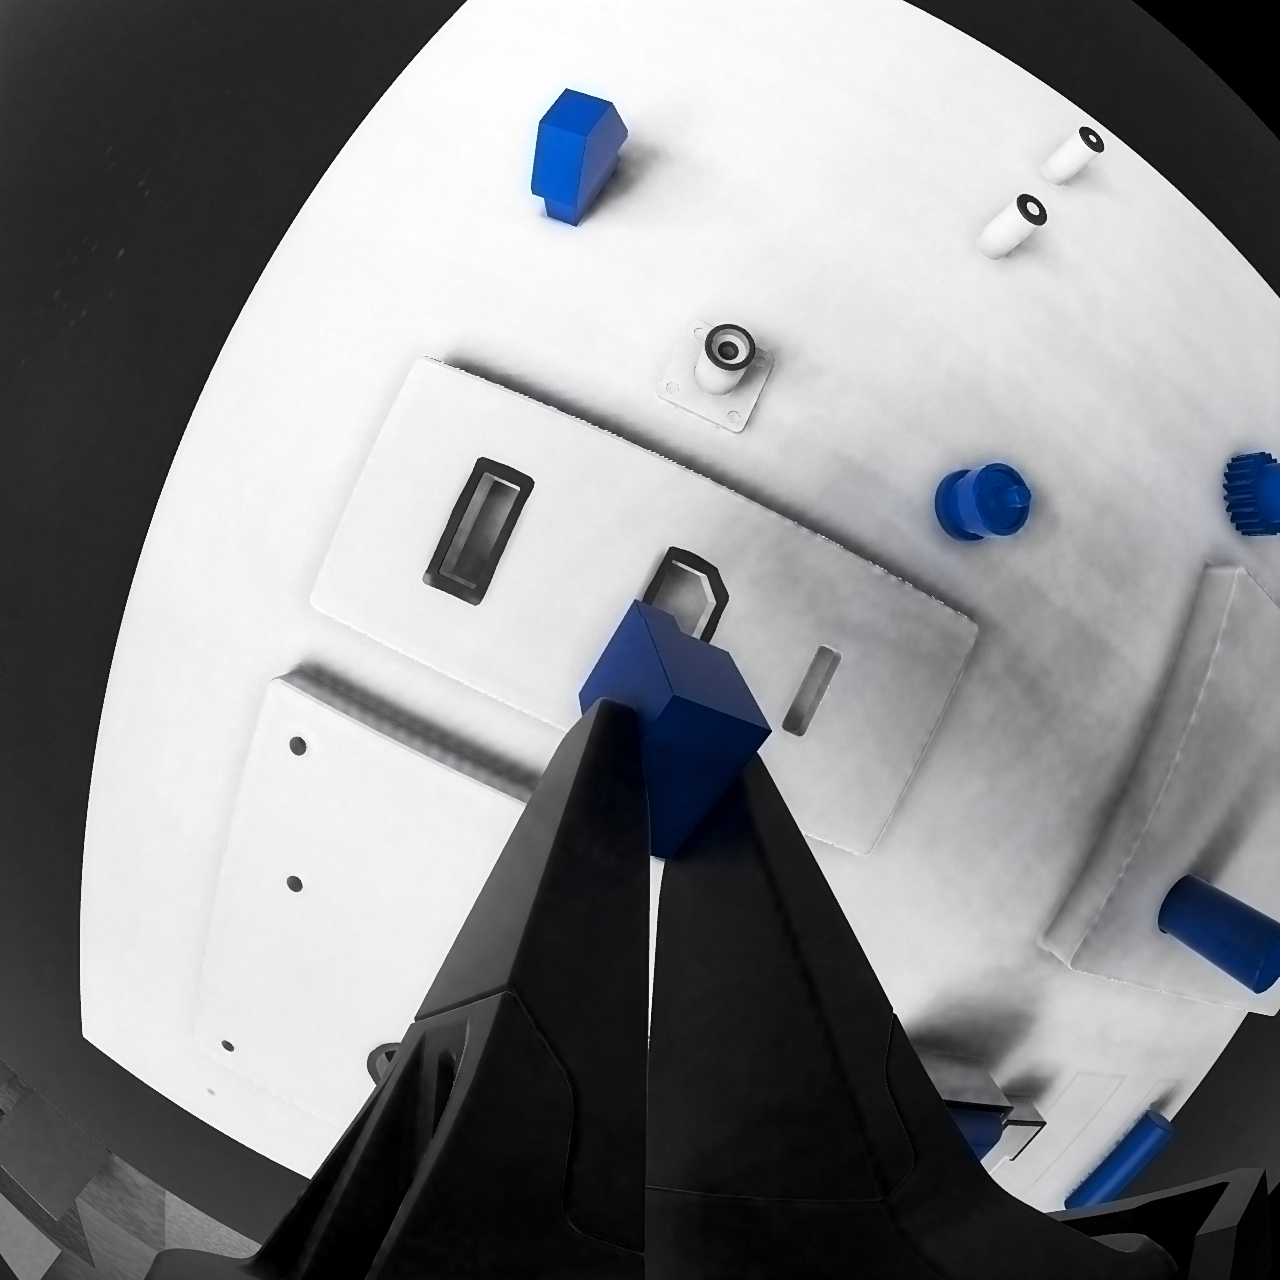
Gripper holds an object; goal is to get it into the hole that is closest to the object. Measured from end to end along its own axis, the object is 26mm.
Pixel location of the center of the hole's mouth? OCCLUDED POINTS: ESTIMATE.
(676,620)
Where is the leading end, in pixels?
(631,658)
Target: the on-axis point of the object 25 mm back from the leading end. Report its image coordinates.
(670,782)
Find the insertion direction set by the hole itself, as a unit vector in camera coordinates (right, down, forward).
[-0.03, -0.09, 1.00]
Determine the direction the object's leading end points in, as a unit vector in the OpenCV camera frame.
[-0.18, -0.50, 0.85]
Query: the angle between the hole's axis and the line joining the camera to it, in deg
6°
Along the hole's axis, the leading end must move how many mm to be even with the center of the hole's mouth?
Can't tell exactly from nearly end-on: roughly 11 to 23 mm. A look from the side would help.
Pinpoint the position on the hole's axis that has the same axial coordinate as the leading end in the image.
(690,630)
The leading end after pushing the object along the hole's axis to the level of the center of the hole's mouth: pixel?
(629,643)
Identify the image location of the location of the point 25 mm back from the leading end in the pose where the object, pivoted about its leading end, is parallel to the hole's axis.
(635,689)
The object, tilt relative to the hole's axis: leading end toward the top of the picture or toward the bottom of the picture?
up
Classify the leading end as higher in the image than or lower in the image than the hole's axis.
lower
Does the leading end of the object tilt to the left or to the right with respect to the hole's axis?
left
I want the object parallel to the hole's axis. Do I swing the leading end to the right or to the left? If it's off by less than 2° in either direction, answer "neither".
right
